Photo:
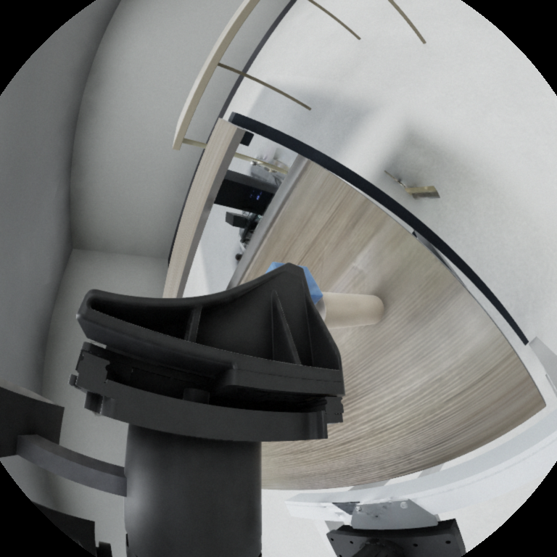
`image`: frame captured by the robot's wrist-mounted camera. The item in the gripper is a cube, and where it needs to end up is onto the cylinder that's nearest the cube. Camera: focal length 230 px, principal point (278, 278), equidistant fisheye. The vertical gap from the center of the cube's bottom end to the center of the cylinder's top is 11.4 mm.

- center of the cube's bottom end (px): (303, 294)
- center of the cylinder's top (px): (311, 311)
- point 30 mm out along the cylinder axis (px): (278, 311)
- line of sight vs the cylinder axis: 46°
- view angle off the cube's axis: 49°
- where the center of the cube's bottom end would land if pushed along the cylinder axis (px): (314, 294)

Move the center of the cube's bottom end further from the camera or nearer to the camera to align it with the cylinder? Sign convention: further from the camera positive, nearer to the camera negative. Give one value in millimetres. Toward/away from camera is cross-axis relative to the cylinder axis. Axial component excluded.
3.5

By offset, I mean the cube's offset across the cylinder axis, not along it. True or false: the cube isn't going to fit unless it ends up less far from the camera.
False

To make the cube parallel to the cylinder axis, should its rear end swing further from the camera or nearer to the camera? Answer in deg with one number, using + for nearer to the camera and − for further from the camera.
1
